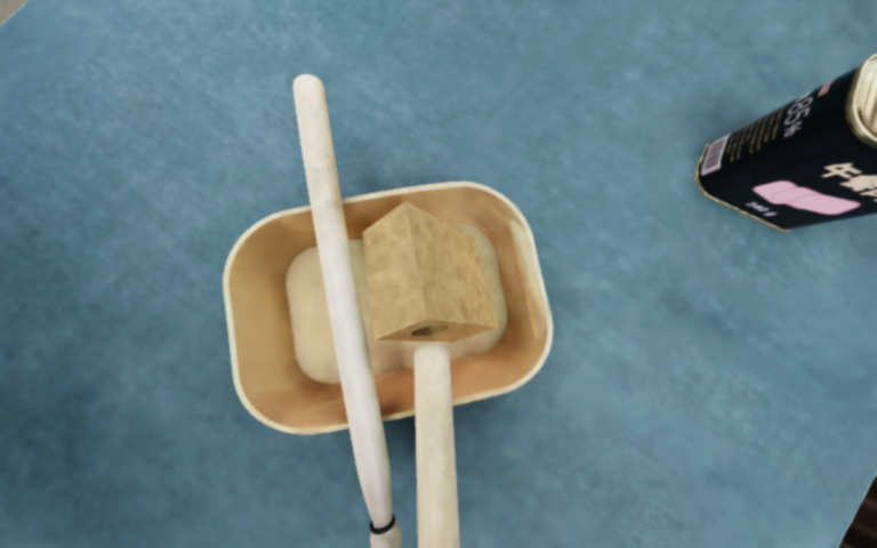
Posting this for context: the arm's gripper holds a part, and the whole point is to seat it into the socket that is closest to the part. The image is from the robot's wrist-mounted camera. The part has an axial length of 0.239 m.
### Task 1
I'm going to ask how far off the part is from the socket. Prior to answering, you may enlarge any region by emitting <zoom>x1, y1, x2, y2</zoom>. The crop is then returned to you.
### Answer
<zoom>330, 280, 550, 500</zoom>
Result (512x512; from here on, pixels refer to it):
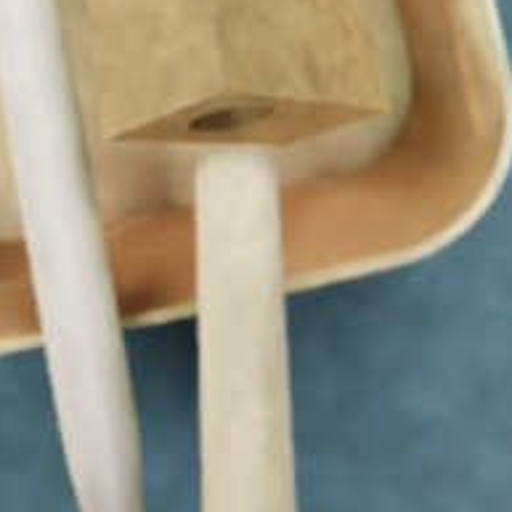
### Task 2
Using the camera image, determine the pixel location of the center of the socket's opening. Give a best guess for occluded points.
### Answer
[232, 118]
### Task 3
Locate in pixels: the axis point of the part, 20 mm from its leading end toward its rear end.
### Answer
[238, 263]
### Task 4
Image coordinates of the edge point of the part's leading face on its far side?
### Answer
[236, 157]
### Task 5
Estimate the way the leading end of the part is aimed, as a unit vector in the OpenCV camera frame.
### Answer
[-0.04, -0.92, 0.39]
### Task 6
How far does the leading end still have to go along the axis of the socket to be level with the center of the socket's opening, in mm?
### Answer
6.3 mm
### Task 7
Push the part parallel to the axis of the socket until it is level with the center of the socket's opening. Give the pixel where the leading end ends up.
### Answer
[229, 119]
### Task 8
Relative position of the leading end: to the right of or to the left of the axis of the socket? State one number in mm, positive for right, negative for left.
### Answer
-0.5
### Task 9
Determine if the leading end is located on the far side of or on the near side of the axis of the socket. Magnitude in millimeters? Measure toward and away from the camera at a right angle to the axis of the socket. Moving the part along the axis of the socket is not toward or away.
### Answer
Unclear from this view: somewhere between 8.0 mm to the near side and 2.0 mm to the far side. A closer look or another angle would help.
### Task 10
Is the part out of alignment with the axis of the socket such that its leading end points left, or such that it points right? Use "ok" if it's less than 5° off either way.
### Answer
Right
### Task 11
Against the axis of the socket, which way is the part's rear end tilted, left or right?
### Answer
Left
